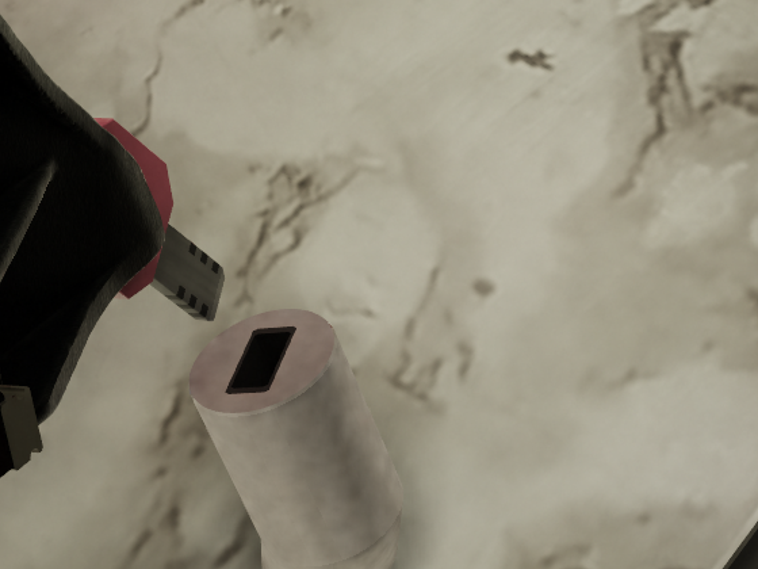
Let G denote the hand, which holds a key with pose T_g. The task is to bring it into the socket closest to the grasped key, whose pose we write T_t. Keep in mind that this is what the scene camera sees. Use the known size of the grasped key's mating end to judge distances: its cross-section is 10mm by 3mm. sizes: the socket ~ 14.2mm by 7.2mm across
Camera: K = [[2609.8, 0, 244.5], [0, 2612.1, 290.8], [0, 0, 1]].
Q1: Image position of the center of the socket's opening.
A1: (261, 359)
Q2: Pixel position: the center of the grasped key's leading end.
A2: (217, 299)
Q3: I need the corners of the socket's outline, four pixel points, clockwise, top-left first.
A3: (255, 334), (291, 331), (267, 386), (230, 388)
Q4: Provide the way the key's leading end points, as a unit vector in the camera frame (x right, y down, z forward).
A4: [0.47, 0.38, 0.80]
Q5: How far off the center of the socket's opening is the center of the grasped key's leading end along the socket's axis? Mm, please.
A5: 14 mm
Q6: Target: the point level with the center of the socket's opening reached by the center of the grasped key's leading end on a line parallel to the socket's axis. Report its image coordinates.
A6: (245, 360)
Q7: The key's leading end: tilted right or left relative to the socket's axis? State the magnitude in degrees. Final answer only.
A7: right, 16 degrees
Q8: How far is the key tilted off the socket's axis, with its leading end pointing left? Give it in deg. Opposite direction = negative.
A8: -16
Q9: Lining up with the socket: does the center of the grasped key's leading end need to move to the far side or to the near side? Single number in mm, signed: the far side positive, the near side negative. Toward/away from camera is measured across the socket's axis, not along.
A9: -2
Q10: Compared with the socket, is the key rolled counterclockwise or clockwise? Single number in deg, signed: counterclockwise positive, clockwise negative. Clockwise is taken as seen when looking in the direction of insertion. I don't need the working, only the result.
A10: -8
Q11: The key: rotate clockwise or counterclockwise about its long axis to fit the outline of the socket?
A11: counterclockwise
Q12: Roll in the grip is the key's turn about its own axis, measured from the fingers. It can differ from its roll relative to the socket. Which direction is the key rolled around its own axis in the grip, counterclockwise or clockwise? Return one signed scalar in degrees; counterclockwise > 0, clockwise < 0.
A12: -1
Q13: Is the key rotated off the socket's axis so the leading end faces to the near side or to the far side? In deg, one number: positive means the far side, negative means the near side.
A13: 22
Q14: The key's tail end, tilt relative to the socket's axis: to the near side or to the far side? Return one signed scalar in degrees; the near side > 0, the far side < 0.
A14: 22
